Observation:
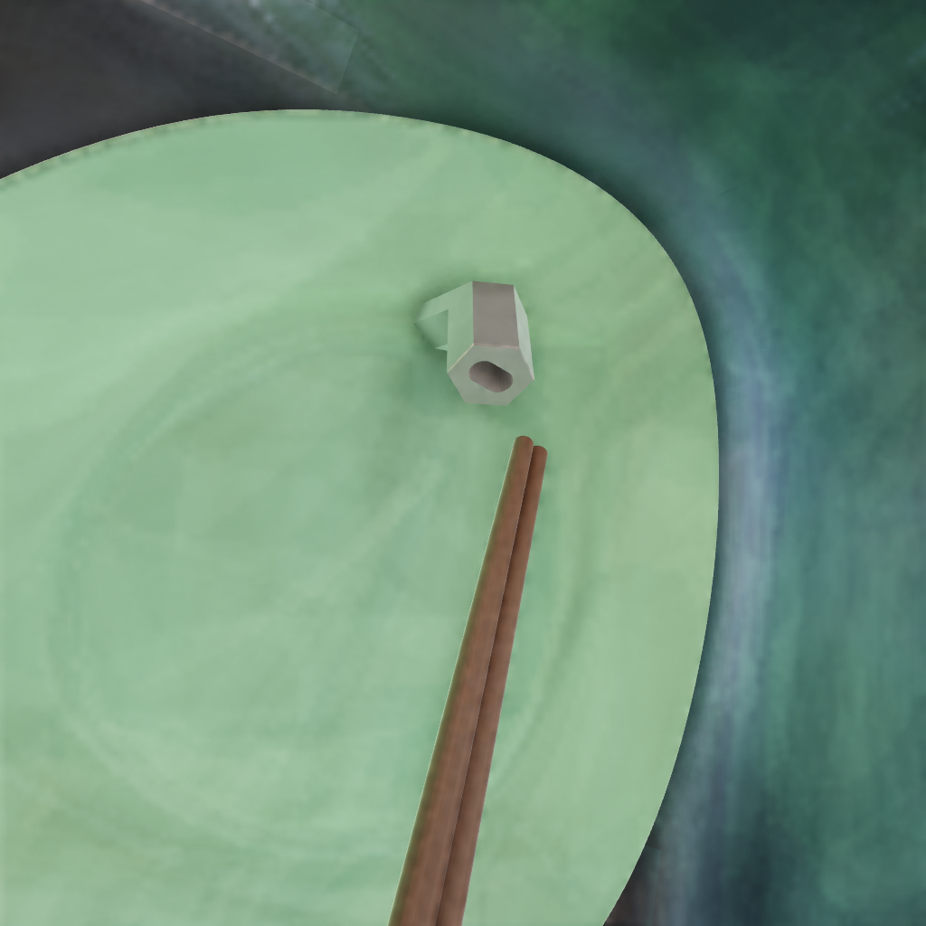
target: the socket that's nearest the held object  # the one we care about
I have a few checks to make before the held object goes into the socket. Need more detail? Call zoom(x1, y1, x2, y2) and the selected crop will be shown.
zoom(410, 320, 650, 560)
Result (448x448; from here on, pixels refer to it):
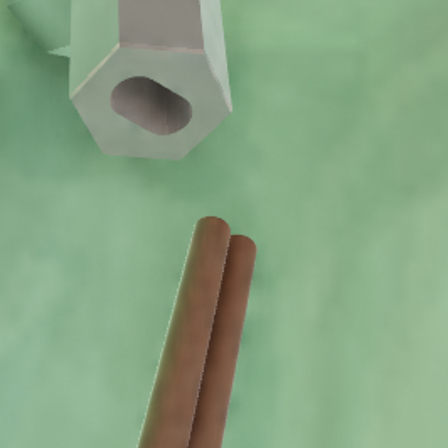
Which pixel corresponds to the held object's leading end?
x=226, y=234
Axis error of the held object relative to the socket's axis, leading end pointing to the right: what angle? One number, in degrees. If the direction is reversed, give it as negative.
14
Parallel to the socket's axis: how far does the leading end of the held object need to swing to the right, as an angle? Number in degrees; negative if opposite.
-14
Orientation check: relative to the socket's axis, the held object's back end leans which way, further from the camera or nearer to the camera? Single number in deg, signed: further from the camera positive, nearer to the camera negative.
1
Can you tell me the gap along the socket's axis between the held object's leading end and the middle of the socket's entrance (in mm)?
15.5 mm
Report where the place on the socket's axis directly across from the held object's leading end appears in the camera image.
x=155, y=204
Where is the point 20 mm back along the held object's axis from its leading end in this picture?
x=193, y=387
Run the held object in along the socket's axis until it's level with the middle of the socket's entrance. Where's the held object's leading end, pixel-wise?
x=217, y=137
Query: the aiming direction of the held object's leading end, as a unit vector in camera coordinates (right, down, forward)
[0.23, -0.76, 0.60]
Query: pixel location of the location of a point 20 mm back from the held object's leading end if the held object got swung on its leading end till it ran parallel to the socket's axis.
x=241, y=386
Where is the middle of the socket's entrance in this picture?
x=151, y=106
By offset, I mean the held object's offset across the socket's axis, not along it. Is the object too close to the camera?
No.
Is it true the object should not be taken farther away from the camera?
Yes
